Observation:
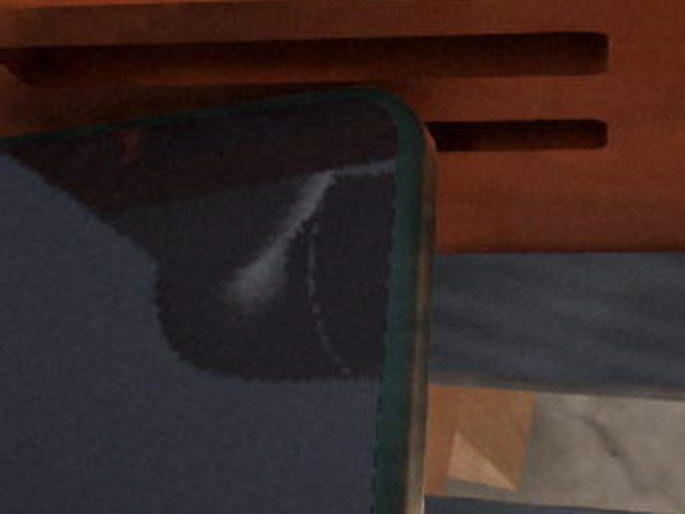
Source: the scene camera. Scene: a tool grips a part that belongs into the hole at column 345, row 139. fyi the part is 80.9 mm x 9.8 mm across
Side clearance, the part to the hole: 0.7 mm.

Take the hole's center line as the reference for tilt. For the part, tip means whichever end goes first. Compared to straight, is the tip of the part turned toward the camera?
No
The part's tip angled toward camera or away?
away
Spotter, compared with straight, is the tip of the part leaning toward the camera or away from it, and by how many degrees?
Away from the camera, 6°
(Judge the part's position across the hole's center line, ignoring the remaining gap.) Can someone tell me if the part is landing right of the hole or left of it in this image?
It's landing left of it.
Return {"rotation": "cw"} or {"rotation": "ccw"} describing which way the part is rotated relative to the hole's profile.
{"rotation": "ccw"}
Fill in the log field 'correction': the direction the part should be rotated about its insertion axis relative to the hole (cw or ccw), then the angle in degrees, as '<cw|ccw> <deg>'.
cw 9
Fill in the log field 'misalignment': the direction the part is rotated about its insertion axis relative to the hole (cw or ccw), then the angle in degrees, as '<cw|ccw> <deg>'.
ccw 9
